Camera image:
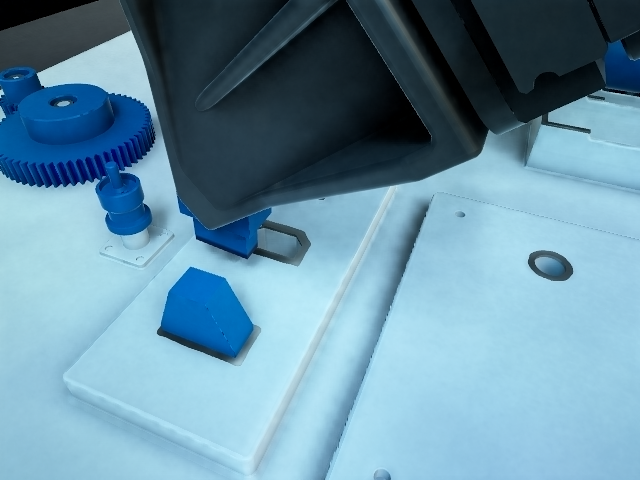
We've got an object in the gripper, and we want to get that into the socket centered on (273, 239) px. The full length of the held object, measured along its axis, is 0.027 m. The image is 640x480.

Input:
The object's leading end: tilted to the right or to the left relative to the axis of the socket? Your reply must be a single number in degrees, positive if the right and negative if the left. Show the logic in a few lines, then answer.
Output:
Leading end at (228, 240)
10 mm back along its center line: (226, 213)
If it were straight, that would be at (224, 212)
The difference has a component of 2.0 px to the right
At about 3.83 px/mm, that's 2.0 / 3.83 = 0.5 mm
Its upper end leans asin(0.5 / 10) = 3° that way, so its leading end points to the left
=> -3
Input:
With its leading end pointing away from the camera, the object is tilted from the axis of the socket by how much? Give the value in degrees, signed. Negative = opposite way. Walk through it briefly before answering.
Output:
If it were straight, the object would be seen about 48° from end-on
It's seen about 46° from end-on
Its upper end leans 48 - 46 = 2° nearer to the camera, so its leading end points further from the camera
=> +2
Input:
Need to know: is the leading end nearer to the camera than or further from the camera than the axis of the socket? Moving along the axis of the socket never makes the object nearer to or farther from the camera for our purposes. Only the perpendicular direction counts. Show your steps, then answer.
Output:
Leading end at (228, 240), socket at (273, 239)
Gap along the axis ≈ 8.5 mm
Pushed straight in, it lands at (232, 262)
Its miss has a component of 17.4 px nearer to the camera
Scale that way ≈ 2.27 px/mm
Offset = 17.4 / 2.27 = 7.7 mm
=> Nearer
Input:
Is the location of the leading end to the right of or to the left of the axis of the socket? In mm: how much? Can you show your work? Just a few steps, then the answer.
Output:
Leading end at (228, 240), socket at (273, 239)
Gap along the axis ≈ 8.5 mm
Pushed straight in, it lands at (232, 262)
Its miss has a component of 43.1 px to the left
Scale that way ≈ 3.35 px/mm
Offset = 43.1 / 3.35 = 12.9 mm
=> Left, 12.9 mm
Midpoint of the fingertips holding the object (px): (208, 196)
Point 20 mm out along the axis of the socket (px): (269, 187)
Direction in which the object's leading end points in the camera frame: [-0.08, 0.71, 0.70]
